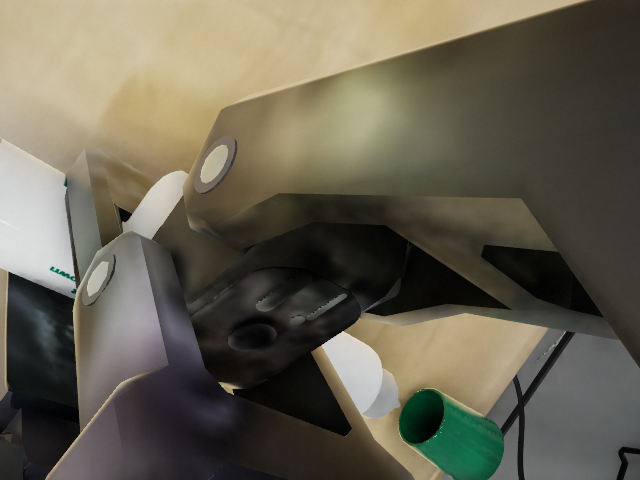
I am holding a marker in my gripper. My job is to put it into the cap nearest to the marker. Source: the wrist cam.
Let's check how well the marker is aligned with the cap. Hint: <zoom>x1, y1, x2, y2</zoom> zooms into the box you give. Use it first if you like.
<zoom>330, 310, 500, 480</zoom>
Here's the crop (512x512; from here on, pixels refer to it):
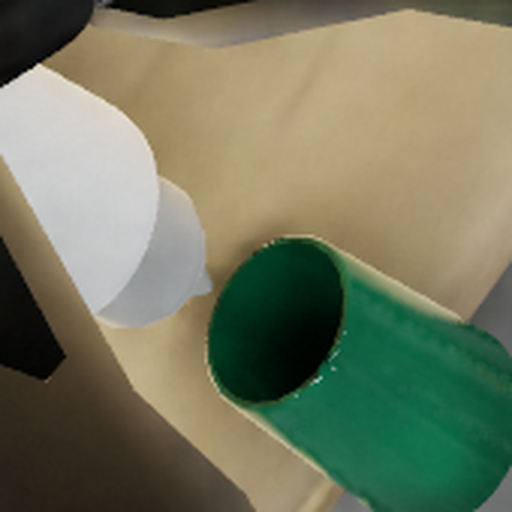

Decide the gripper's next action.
Tilt the marker's back end 4 degrees toward the top of the picture and 5 degrees further from the camera, pivoting on its leading end. Shift the marker 0.7 mm toward the top of the picture and 0.7 mm nearer to the camera. Then slide it straight in.
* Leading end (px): (207, 286)
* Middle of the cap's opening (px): (275, 320)
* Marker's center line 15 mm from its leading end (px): (79, 222)
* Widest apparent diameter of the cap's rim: 171 px
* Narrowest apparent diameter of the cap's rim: 120 px
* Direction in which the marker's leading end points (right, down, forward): [0.71, 0.47, 0.53]
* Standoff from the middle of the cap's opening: 7.3 mm
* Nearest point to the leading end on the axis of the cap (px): (216, 282)
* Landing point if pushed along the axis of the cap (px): (265, 324)
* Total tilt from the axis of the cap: 6 degrees
